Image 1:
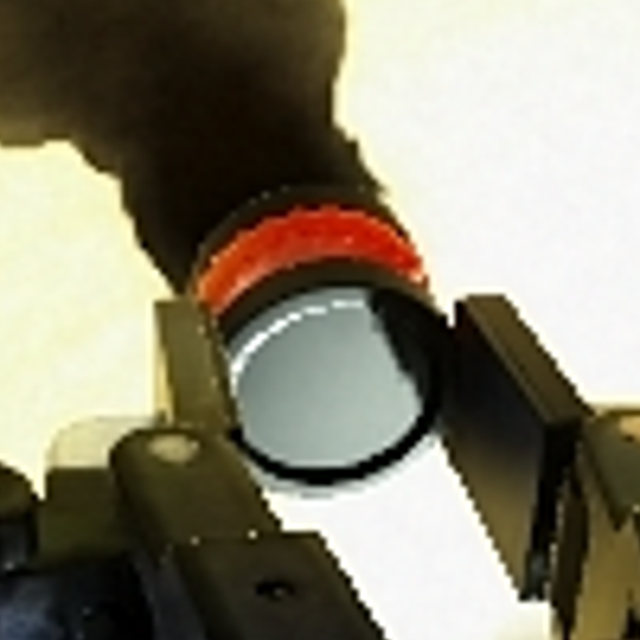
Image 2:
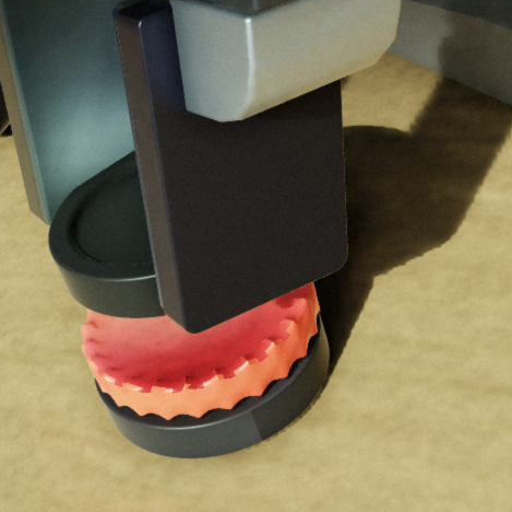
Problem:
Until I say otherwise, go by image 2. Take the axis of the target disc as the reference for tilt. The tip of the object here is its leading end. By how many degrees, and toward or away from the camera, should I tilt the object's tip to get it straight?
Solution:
2 degrees, away from the camera.
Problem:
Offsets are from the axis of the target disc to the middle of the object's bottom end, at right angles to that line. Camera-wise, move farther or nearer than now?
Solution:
Nearer
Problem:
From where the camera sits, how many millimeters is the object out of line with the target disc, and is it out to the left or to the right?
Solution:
2 mm, to the right
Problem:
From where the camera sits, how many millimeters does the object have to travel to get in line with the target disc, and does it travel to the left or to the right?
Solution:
2 mm, to the left
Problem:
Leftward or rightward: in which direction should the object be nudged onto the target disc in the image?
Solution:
Leftward
